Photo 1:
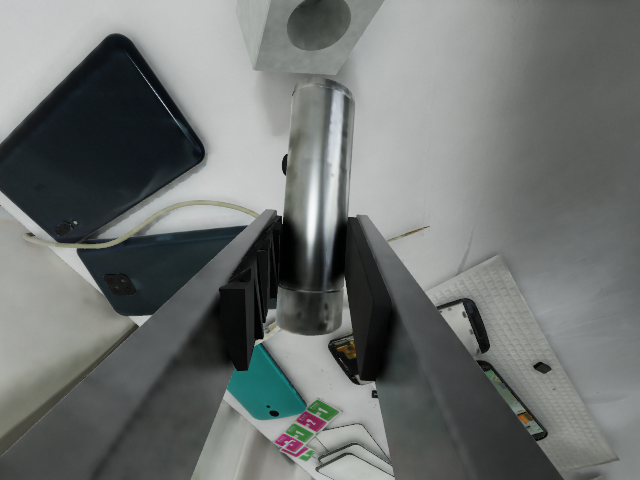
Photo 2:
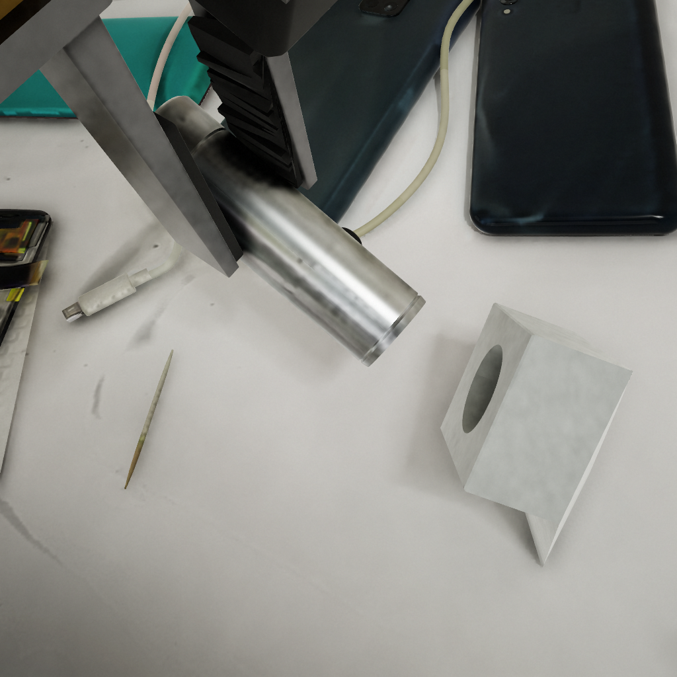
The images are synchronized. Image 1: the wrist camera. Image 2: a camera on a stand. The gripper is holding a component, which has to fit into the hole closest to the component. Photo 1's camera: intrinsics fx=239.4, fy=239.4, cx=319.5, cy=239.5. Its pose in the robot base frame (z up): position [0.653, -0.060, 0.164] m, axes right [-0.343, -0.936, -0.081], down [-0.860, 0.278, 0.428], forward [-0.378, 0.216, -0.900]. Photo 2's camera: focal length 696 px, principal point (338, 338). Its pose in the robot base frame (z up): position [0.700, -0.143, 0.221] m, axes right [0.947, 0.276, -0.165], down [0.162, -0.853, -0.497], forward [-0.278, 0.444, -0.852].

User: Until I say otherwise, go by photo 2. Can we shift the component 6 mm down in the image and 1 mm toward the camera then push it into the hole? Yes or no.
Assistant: No. Swing the component's back end 21.2 degrees down in the image and 4.9 degrees toward the camera, pivoting on its leading end. Then make that move, and guide it straight in.
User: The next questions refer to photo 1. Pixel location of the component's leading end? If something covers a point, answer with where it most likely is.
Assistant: (324, 97)
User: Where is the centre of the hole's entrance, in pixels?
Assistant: (319, 25)
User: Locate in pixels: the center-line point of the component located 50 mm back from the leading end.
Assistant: (312, 236)
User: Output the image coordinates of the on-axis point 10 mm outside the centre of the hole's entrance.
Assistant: (327, 52)
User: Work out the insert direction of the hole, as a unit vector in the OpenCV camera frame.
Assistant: [-0.29, -0.96, 0.00]
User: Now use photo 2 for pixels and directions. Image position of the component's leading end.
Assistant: (396, 334)
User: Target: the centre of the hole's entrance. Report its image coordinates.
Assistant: (481, 388)
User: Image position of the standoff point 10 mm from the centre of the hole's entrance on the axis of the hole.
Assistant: (446, 376)
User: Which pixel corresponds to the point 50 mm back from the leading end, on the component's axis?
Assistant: (252, 208)
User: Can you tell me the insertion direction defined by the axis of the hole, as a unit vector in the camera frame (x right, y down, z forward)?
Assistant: [0.94, 0.34, 0.07]
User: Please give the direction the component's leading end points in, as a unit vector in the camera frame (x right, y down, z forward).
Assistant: [0.75, 0.66, -0.01]
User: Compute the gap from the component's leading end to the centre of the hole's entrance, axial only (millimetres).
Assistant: 26 mm
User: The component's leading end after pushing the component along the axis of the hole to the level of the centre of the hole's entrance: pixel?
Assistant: (488, 368)
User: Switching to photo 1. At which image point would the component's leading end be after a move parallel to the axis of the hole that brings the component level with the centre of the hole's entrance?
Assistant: (304, 27)
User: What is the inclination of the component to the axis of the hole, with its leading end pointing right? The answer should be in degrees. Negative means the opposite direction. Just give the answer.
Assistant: +20.9
